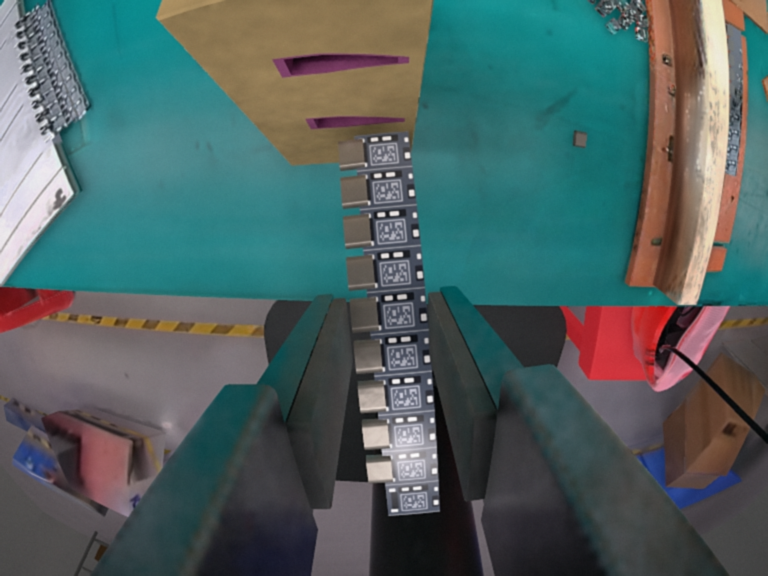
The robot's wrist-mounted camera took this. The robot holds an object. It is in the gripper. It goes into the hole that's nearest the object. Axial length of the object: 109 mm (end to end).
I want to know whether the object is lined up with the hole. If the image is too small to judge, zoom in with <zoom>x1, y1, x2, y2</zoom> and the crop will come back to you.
<zoom>260, 90, 610, 440</zoom>
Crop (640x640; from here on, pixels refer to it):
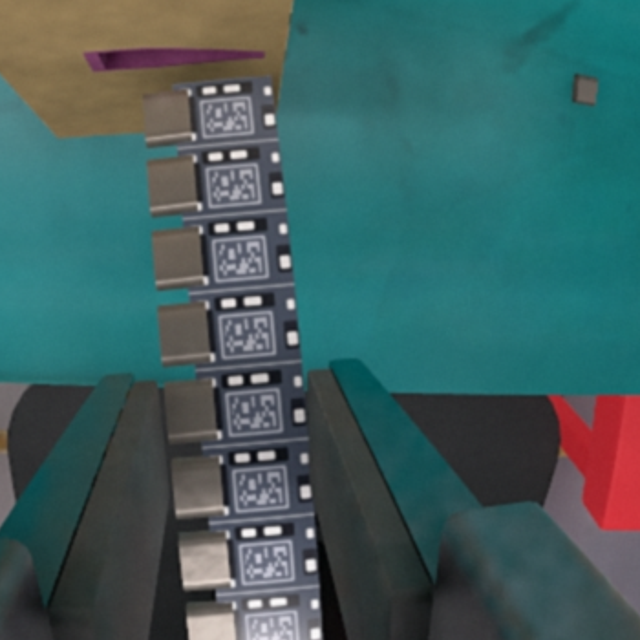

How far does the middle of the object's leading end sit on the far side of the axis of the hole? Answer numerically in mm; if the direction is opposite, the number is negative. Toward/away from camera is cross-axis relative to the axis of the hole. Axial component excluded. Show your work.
Leading end at [206, 81], hole at [175, 56]
Gap along the axis ≈ 4.6 mm
Pushed straight in, it lands at [206, 55]
Its miss has a component of 1.6 px to the near side
Scale that way ≈ 2.67 px/mm
Offset = 1.6 / 2.67 = 0.6 mm
Answer: -0.6

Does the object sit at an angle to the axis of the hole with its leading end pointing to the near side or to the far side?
Far side

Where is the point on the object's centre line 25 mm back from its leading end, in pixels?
[223, 238]

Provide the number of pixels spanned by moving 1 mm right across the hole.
6.5
